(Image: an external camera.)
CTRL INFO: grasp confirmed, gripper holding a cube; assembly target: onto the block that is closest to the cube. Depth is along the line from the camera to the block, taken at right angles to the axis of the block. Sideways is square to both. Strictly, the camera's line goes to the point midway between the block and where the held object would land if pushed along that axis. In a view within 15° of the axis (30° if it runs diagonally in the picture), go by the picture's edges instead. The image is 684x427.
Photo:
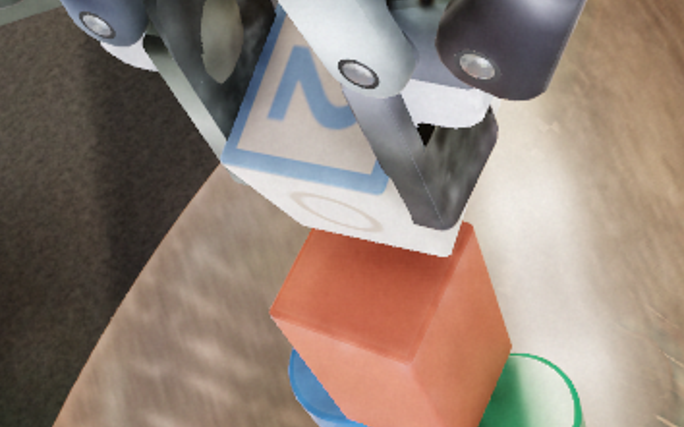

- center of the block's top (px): x=369, y=267
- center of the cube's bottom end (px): x=401, y=163
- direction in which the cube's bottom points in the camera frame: [0.38, 0.31, 0.87]
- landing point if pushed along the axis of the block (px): x=415, y=198
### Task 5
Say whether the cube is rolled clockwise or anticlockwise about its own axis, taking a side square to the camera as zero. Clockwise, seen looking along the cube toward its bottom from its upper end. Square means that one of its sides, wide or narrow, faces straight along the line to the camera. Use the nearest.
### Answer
anticlockwise
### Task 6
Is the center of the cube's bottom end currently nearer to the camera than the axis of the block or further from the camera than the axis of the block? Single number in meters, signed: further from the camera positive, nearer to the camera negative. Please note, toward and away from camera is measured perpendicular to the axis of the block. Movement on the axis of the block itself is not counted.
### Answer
0.0093
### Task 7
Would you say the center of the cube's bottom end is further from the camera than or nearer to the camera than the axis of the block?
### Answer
further
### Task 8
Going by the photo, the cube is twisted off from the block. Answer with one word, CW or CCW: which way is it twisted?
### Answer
CCW
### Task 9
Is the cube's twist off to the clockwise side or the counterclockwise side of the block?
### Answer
counterclockwise
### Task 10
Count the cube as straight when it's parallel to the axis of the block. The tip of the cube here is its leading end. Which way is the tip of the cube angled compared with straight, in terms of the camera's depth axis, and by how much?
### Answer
Away from the camera, 2°
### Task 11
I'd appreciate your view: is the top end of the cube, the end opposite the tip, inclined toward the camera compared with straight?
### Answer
Yes
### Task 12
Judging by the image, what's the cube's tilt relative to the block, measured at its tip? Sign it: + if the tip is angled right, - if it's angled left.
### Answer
12°
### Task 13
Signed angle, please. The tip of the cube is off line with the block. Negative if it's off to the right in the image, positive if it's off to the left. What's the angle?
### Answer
-12°
